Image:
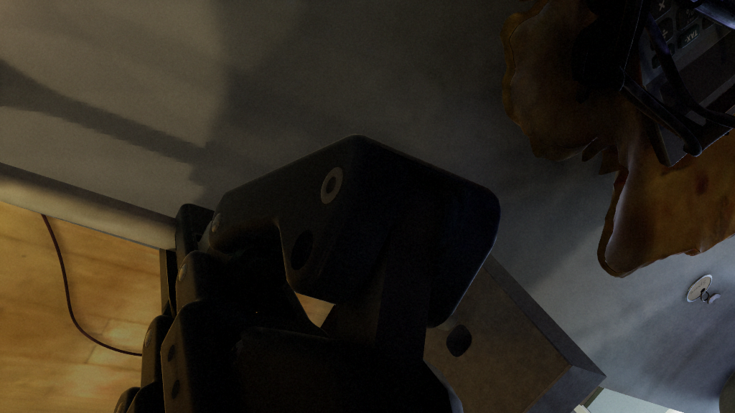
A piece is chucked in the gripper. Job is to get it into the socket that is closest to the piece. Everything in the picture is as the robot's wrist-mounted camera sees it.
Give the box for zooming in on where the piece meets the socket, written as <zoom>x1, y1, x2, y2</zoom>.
<zoom>380, 280, 490, 390</zoom>
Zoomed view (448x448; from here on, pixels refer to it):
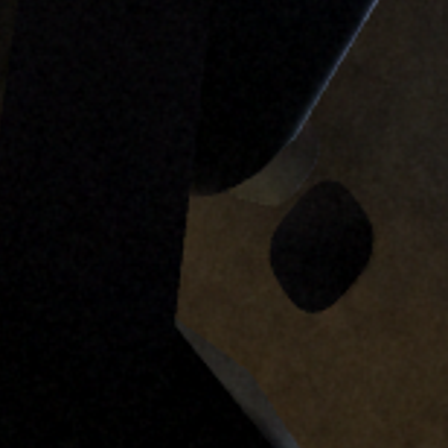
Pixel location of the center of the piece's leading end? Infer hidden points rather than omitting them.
[287, 157]
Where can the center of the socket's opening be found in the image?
[320, 245]
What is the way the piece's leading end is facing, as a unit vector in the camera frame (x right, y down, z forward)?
[0.79, 0.34, 0.51]
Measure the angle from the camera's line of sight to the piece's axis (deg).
45
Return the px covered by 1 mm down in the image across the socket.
9.2
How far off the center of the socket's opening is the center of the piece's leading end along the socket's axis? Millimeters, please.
6 mm
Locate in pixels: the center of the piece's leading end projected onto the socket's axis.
[285, 235]
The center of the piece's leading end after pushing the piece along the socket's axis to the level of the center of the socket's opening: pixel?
[321, 168]
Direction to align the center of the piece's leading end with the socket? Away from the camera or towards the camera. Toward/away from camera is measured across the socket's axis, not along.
Towards
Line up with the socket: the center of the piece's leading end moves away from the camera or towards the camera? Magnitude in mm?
3 mm towards
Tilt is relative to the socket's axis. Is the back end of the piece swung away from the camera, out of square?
Yes
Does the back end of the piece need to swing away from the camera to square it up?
No
